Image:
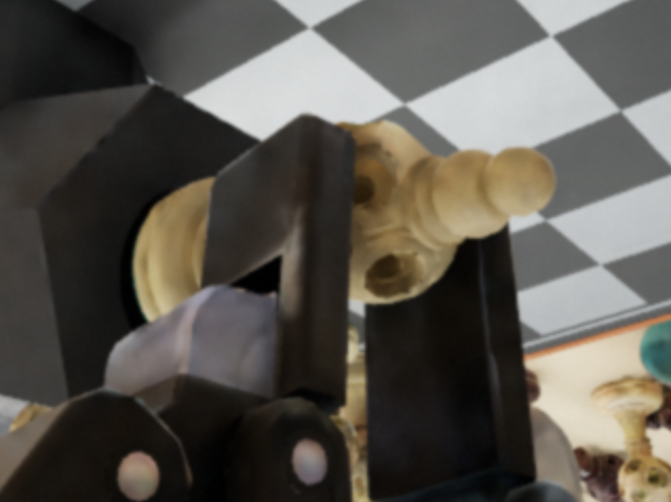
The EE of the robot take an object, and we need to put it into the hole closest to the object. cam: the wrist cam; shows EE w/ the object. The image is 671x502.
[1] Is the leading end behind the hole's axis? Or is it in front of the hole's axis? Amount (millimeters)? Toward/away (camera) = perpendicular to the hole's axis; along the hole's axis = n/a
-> 3.8 mm in front
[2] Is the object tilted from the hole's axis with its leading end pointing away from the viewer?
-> Yes
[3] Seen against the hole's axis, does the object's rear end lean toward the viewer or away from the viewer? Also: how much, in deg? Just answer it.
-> 11 deg toward
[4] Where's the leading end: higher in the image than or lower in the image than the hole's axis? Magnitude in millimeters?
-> 0.3 mm lower
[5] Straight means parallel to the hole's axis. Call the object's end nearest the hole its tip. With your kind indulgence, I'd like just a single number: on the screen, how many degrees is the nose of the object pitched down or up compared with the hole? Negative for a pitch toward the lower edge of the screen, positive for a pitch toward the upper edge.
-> -12°
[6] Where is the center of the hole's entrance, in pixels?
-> [185, 269]
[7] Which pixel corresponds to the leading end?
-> [205, 273]
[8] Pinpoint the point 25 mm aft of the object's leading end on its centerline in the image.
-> [300, 241]
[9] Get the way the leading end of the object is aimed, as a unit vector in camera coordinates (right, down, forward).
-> [-0.54, 0.24, 0.81]
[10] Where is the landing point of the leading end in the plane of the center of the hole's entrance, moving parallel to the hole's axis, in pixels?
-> [167, 270]
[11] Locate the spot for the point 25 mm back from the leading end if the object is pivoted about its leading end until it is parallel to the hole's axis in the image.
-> [324, 281]
